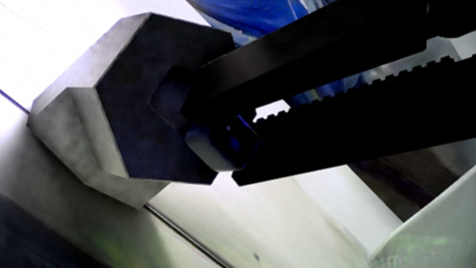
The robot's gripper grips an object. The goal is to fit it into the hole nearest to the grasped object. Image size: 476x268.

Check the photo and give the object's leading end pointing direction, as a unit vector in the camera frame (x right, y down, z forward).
[-0.59, 0.10, 0.80]

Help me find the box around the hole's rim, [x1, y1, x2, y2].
[144, 60, 218, 142]

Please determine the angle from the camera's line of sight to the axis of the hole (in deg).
28

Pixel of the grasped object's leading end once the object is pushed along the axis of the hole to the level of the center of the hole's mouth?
(188, 138)

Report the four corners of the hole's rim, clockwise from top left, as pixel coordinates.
(175, 60), (218, 100), (189, 142), (144, 103)

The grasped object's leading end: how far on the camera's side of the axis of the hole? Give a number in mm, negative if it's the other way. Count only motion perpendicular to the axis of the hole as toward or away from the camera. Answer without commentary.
-3.4

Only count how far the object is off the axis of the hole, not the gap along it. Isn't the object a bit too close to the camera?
No

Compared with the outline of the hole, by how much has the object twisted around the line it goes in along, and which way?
Clockwise, 5°.

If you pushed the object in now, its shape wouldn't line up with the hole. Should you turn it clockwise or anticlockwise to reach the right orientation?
Turn it anticlockwise.

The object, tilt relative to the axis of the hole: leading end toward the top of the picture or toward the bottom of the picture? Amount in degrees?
9° down

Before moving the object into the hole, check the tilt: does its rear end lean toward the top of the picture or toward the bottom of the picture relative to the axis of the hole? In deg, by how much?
9° up

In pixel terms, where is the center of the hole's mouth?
(182, 102)

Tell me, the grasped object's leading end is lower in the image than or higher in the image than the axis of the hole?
lower

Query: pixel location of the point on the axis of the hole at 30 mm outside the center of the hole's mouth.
(232, 104)

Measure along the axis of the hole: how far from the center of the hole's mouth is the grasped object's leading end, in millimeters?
13.8 mm

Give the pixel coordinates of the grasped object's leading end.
(209, 141)
